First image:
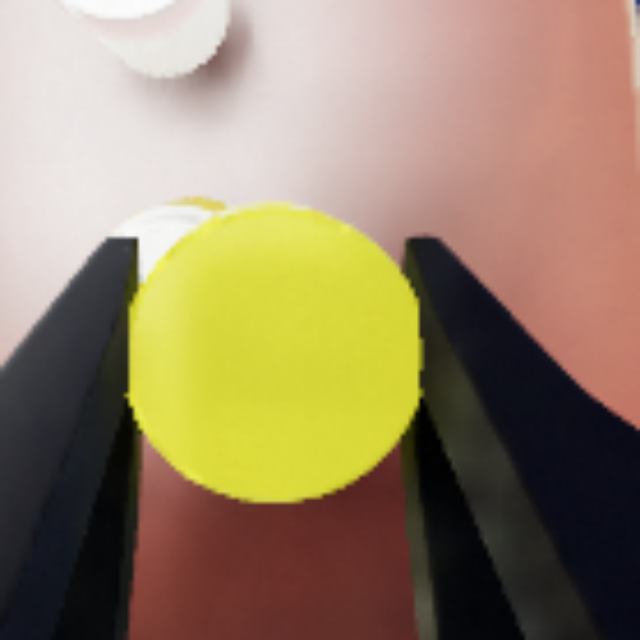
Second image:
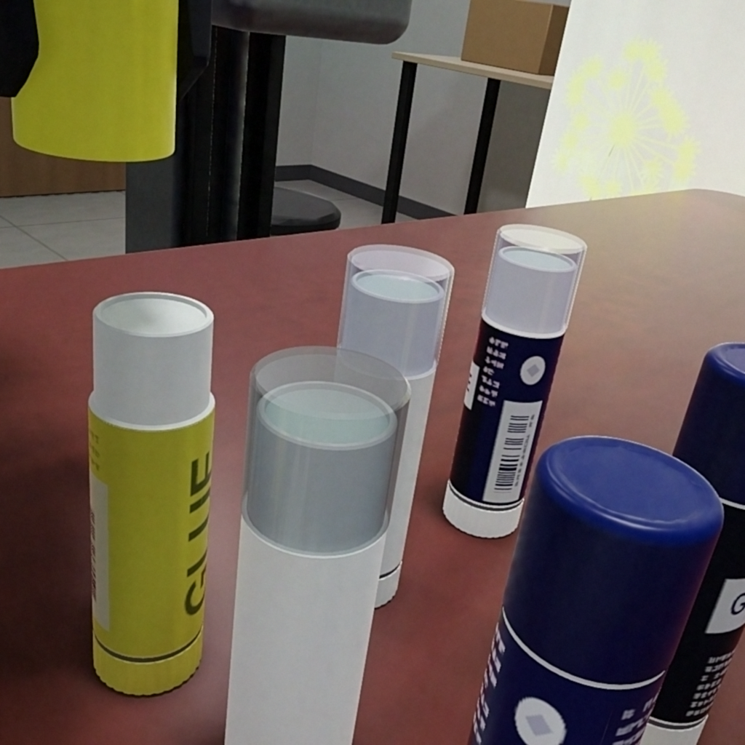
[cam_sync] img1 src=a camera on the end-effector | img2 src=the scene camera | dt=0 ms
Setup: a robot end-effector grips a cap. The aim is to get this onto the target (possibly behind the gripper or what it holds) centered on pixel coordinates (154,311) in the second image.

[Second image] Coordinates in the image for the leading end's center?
[96, 144]
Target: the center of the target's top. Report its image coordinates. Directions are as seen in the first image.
[170, 306]
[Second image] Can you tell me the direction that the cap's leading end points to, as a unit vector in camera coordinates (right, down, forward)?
[-0.13, 0.90, 0.42]
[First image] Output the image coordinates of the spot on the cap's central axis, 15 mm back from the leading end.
[272, 343]
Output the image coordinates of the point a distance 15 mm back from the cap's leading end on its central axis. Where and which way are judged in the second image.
[95, 48]
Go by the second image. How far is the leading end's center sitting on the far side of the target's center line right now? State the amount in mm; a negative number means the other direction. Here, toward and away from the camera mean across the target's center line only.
-6.3
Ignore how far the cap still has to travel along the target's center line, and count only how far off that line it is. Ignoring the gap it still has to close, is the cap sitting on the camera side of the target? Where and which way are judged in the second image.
Yes
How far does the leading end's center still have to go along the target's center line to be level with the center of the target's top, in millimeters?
32.0 mm
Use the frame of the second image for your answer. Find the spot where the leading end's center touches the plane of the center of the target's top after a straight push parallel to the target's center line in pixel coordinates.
[98, 323]
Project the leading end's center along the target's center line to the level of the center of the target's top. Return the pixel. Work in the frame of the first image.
[263, 293]
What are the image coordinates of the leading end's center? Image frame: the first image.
[268, 324]
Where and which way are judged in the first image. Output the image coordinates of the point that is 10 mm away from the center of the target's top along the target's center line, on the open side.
[165, 315]
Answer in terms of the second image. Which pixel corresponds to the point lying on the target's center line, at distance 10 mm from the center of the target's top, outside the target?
[155, 262]
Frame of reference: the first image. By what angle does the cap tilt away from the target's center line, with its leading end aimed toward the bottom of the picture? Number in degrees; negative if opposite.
0
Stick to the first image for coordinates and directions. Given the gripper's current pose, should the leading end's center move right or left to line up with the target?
Left
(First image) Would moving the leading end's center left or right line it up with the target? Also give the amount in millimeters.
11.7 mm left
